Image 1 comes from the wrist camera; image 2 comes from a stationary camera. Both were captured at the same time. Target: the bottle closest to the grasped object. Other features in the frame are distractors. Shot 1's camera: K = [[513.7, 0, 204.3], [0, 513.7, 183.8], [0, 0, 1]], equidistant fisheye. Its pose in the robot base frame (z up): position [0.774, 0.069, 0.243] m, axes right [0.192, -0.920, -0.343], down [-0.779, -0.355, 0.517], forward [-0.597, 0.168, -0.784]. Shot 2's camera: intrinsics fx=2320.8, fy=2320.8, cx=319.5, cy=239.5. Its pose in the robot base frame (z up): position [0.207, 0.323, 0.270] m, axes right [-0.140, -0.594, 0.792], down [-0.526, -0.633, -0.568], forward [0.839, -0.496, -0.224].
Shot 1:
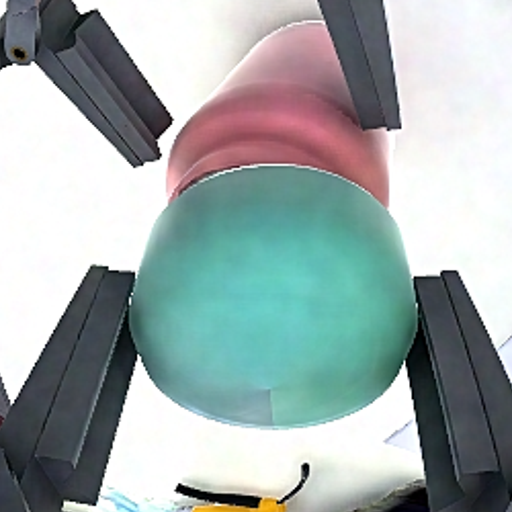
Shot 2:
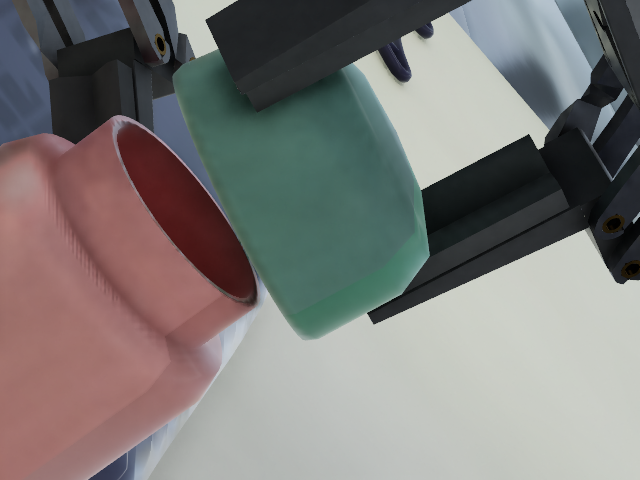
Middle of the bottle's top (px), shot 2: (186,211)
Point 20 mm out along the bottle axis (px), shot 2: (253,162)
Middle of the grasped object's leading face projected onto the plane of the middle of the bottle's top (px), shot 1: (282,247)
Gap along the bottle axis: 10 mm
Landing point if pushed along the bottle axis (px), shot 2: (208,230)
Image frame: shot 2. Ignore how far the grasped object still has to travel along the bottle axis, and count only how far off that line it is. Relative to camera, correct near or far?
Near
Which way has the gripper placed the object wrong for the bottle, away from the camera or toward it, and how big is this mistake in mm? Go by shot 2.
Away from the camera, 6 mm.
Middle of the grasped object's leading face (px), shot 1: (274,268)
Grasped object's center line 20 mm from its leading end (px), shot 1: (272,321)
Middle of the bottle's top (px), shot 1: (252,241)
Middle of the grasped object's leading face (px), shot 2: (240,207)
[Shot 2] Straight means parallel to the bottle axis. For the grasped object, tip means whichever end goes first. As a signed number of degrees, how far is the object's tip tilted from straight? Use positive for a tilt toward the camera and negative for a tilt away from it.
+8°
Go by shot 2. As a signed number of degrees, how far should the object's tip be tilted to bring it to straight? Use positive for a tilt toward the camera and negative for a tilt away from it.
-8°
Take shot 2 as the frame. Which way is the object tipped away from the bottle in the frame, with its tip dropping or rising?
rising
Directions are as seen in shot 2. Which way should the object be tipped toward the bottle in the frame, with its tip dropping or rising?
dropping
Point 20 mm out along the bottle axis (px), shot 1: (232,286)
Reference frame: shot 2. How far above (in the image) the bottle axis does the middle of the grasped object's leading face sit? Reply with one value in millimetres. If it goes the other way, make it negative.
-7
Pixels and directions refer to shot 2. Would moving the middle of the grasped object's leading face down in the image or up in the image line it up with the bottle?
Up
